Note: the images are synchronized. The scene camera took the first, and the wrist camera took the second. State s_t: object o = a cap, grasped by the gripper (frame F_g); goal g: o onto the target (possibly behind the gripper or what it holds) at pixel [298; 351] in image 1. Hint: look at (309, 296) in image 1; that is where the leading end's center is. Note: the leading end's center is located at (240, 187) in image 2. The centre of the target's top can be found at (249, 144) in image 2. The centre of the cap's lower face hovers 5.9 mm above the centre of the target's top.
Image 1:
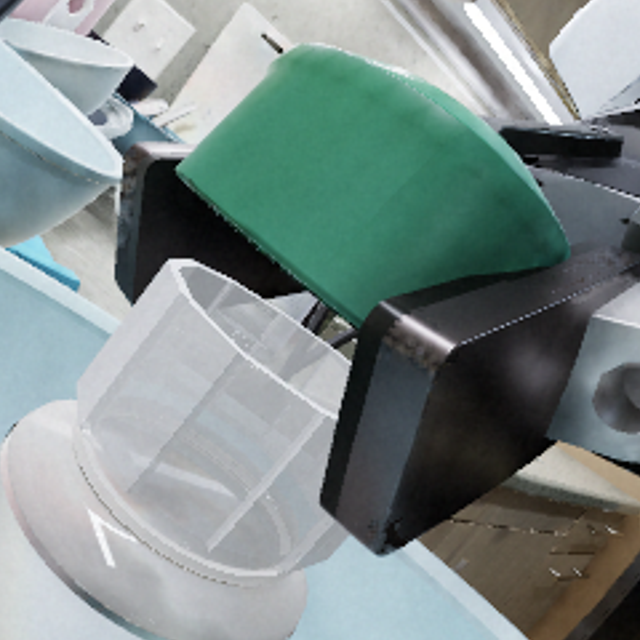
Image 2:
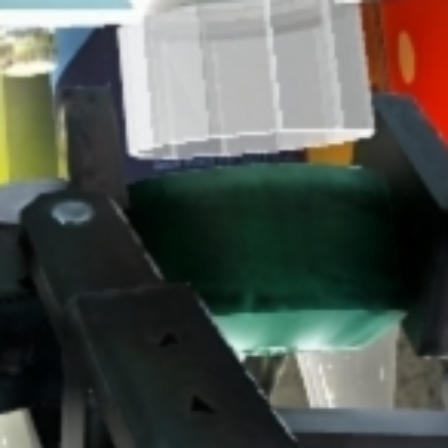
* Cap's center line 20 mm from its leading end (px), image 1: (424, 162)
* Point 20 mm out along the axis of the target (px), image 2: (264, 287)
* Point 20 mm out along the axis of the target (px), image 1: (405, 207)
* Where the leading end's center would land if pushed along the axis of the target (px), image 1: (277, 337)
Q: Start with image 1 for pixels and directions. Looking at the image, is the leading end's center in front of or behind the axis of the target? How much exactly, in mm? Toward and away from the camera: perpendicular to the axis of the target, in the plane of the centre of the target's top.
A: In front, 0.8 mm
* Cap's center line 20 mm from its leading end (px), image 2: (256, 330)
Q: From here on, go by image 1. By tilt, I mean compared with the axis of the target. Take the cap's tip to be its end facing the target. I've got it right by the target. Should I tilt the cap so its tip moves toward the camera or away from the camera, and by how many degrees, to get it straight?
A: Tip away from the camera, 7°
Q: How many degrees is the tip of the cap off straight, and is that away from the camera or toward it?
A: 7°, toward the camera
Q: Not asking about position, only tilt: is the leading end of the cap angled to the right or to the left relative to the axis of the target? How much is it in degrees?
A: Left, 4 deg
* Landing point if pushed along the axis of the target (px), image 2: (236, 146)
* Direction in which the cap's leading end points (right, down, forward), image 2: [-0.05, -0.95, 0.31]
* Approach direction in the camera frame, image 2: [-0.07, -0.98, 0.17]
